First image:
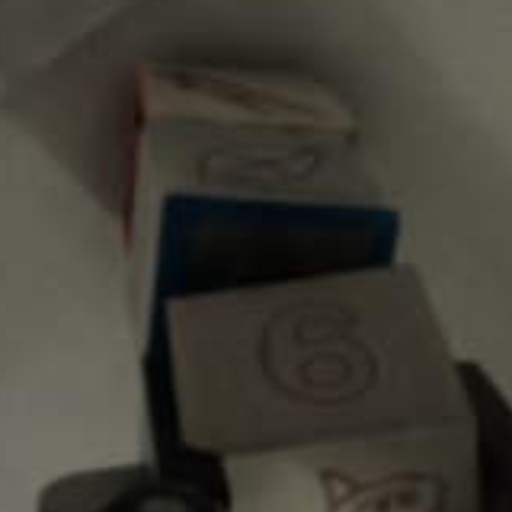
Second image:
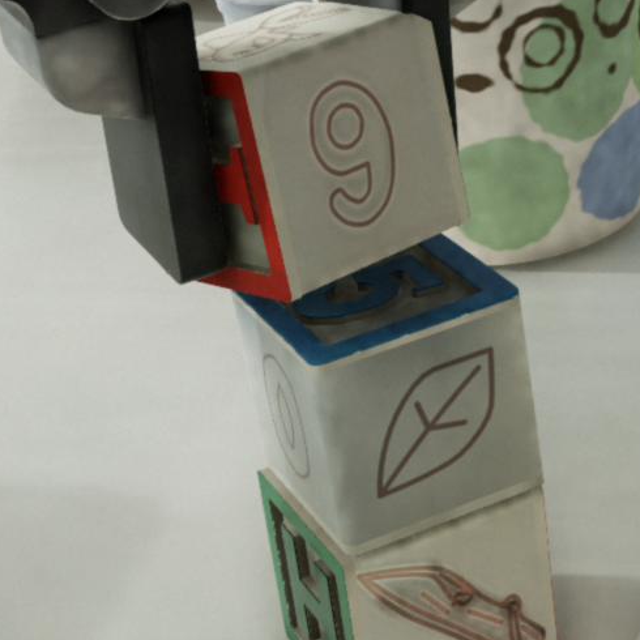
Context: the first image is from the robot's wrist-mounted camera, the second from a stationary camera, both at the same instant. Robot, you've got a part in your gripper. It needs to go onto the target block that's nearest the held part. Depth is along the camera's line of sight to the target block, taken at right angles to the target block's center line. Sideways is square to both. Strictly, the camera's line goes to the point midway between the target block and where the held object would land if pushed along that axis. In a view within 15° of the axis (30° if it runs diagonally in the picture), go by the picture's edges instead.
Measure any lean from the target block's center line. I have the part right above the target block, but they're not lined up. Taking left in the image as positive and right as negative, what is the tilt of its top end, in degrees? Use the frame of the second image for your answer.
3°
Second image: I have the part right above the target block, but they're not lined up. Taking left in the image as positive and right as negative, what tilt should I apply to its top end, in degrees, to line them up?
-3°
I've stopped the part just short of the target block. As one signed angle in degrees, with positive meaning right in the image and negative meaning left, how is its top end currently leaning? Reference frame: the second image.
-3°
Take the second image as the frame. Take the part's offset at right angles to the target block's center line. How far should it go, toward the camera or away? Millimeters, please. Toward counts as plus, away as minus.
+5.1 mm
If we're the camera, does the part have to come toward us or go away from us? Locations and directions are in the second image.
toward us
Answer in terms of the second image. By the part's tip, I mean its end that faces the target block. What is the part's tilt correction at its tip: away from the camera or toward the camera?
The tip needs 9° away from the camera.
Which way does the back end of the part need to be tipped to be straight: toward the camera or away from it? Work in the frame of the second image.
The back end needs to be tipped toward the camera.
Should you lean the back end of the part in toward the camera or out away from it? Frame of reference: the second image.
toward
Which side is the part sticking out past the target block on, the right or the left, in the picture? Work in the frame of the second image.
left
